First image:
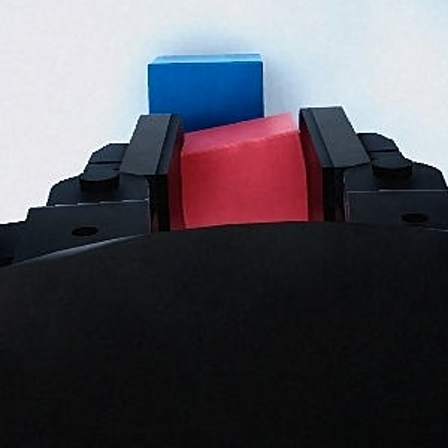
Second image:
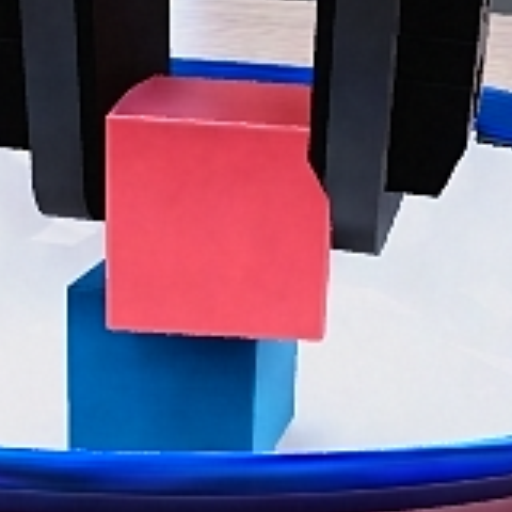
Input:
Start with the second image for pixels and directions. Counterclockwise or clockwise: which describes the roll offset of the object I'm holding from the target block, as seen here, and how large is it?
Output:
Counterclockwise, 10°.
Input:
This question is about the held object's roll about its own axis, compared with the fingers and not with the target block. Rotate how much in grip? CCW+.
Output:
-9°
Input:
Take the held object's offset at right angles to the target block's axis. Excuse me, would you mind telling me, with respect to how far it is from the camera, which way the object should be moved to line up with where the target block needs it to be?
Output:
Farther from the camera
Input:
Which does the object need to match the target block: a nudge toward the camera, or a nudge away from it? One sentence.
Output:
It needs a nudge away from the camera.
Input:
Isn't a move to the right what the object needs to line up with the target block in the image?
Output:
No
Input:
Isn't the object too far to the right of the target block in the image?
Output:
Yes
